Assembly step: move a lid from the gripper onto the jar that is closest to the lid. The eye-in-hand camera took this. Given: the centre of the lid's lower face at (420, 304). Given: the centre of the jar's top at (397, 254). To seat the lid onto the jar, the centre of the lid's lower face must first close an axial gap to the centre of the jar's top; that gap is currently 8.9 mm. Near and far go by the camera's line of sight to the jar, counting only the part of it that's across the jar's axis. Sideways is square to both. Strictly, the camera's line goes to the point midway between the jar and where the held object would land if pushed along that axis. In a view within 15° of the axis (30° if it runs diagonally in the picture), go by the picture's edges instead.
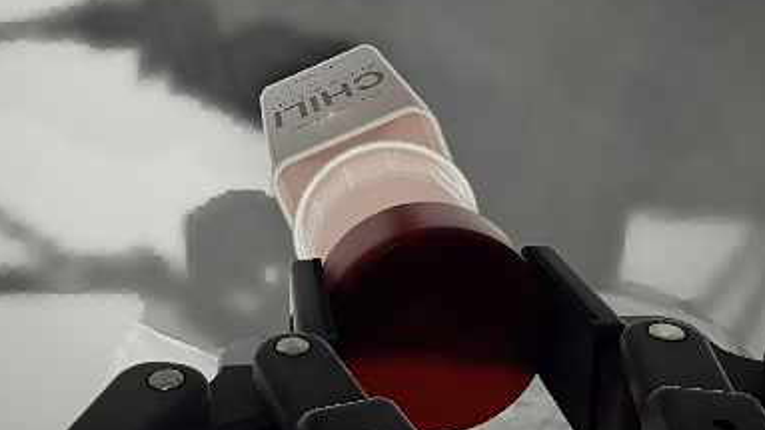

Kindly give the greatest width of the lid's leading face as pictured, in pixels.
217 px
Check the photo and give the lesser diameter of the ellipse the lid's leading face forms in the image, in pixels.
195 px
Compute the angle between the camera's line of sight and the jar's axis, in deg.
27°
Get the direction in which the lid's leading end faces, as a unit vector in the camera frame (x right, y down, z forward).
[-0.02, -0.27, 0.96]
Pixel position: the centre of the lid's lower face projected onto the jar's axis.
(405, 273)
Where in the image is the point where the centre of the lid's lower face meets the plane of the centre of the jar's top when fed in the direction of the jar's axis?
(411, 283)
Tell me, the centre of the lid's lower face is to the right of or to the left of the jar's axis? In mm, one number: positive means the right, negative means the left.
+0.2
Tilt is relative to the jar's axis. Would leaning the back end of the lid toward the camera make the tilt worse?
Yes
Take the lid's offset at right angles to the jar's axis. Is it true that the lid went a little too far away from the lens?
Yes
